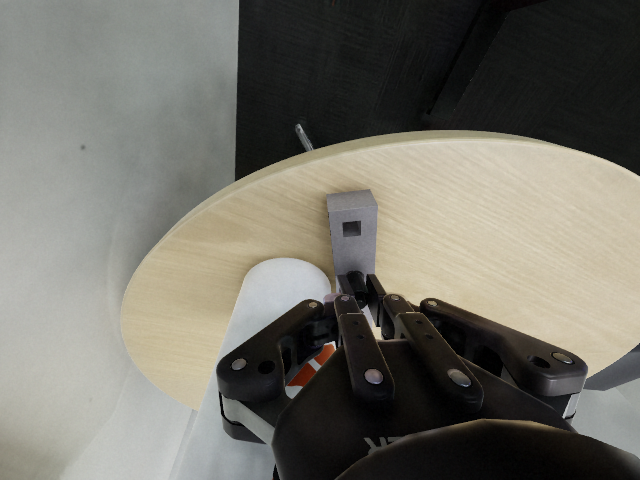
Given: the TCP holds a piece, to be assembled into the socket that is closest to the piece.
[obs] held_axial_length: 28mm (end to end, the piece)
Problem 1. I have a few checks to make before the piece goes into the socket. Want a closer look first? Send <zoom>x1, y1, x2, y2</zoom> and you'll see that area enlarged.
<zoom>310, 220, 410, 320</zoom>
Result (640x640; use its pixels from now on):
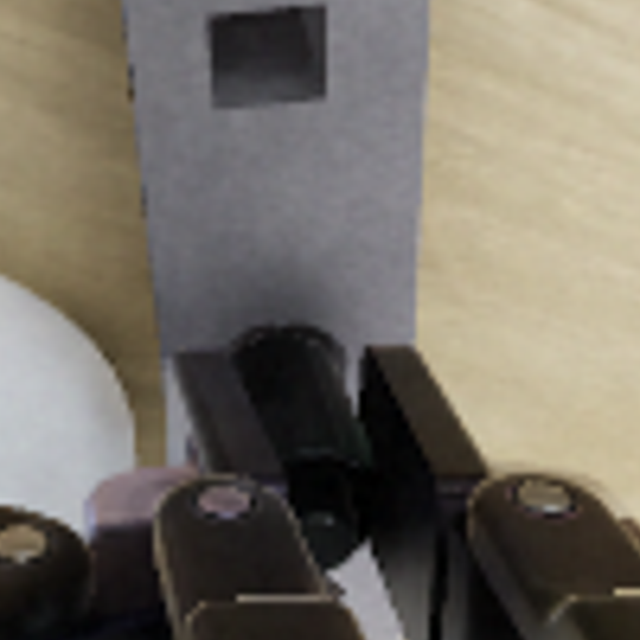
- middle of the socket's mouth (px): (279,372)
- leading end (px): (277,381)
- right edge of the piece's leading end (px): (339,370)
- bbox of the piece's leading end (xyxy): [216, 332, 339, 428]
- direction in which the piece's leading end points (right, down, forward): [-0.02, -0.50, 0.87]
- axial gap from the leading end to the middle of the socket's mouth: 5.2 mm
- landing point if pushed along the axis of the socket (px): (272,352)
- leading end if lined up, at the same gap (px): (284,401)
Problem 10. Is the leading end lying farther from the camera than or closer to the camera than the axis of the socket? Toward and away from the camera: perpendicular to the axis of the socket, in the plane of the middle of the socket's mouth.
closer
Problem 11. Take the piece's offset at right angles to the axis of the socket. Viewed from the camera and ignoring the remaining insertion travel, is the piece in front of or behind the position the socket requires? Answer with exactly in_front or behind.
in_front
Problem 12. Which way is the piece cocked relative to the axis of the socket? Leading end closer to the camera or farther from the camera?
farther
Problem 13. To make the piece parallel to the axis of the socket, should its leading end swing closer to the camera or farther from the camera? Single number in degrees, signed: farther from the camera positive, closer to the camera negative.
-7
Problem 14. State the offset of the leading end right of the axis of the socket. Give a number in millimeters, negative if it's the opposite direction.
-0.4
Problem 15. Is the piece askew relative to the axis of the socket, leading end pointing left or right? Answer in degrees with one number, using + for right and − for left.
-1
